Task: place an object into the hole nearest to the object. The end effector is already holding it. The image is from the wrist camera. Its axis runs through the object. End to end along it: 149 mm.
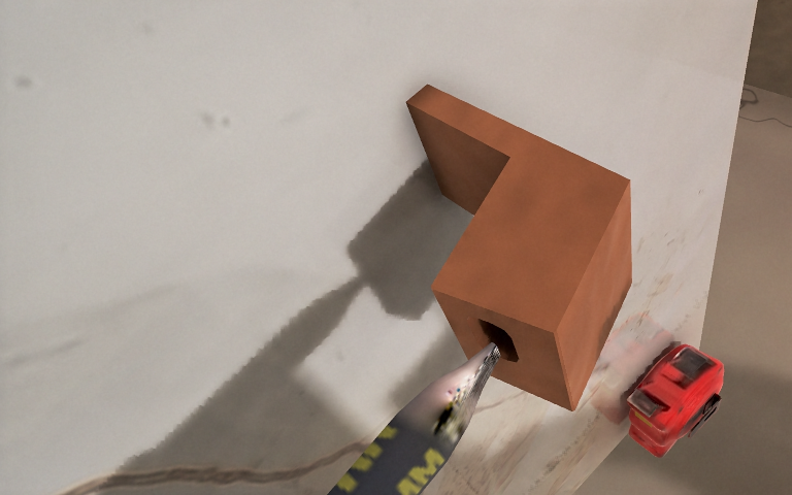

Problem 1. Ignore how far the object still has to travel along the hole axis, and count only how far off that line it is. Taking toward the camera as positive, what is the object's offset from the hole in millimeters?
8.5 mm
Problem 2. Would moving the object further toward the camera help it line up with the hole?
No
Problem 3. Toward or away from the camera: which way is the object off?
Toward the camera
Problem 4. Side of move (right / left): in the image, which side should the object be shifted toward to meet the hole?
Left
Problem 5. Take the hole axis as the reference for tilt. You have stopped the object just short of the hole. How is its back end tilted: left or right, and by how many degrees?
Left, 11°
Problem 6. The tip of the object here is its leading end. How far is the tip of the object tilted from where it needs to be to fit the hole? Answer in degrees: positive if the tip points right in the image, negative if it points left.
+11°
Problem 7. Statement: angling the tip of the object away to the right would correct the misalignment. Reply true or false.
false
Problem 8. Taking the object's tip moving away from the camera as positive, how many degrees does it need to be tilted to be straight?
4°
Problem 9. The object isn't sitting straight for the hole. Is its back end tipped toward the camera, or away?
Away
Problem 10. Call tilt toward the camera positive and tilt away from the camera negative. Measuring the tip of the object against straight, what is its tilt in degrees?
+4°
